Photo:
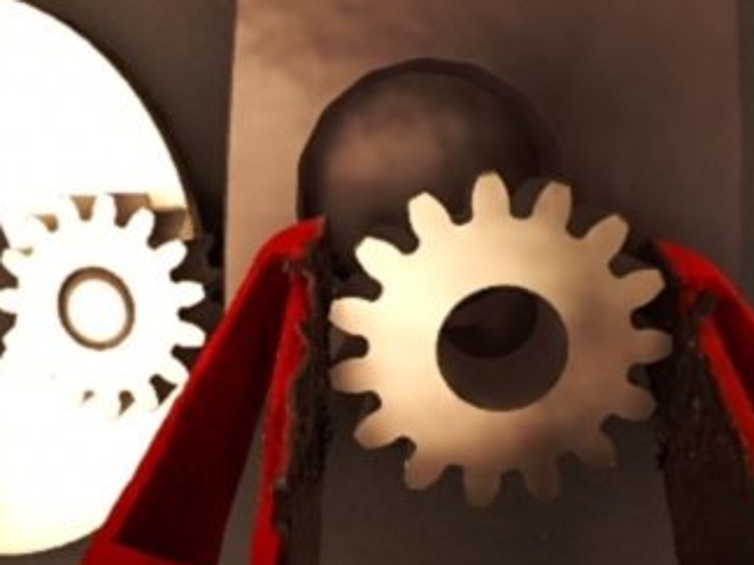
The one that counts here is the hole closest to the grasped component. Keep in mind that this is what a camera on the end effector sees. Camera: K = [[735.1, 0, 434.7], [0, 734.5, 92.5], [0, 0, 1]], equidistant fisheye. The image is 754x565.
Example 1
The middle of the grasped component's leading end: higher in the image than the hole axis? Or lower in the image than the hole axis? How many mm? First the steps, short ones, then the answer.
Leading end at (488, 311), hole at (433, 193)
Gap along the axis ≈ 13.9 mm
Pushed straight in, it lands at (473, 298)
Its miss has a component of 105.2 px toward the bottom of the picture
Scale that way ≈ 5.87 px/mm
Offset = 105.2 / 5.87 = 17.9 mm
So: lower, 17.9 mm

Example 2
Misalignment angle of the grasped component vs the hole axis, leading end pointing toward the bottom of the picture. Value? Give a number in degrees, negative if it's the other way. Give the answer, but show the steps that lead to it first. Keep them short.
Leading end at (488, 311)
20 mm back along its center line: (498, 339)
If it were straight, that would be at (516, 335)
The difference has a component of 3.3 px toward the bottom of the picture
At about 7.73 px/mm, that's 3.3 / 7.73 = 0.4 mm
Its tail end leans asin(0.4 / 20) = 1° that way, so its leading end points toward the top of the picture
So: -1

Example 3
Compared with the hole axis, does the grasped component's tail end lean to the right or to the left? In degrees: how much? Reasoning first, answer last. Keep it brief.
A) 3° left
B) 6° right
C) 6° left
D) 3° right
Leading end at (488, 311)
20 mm back along its center line: (498, 339)
If it were straight, that would be at (516, 335)
The difference has a component of 17.4 px to the left
At about 7.87 px/mm, that's 17.4 / 7.87 = 2.2 mm
Its tail end leans asin(2.2 / 20) = 6° that way, so its leading end points to the right
So: C
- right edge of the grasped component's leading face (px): (625, 307)
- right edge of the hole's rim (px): (566, 192)
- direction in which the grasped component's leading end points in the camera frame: [0.01, 0.11, 0.99]
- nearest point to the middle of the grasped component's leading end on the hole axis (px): (442, 193)
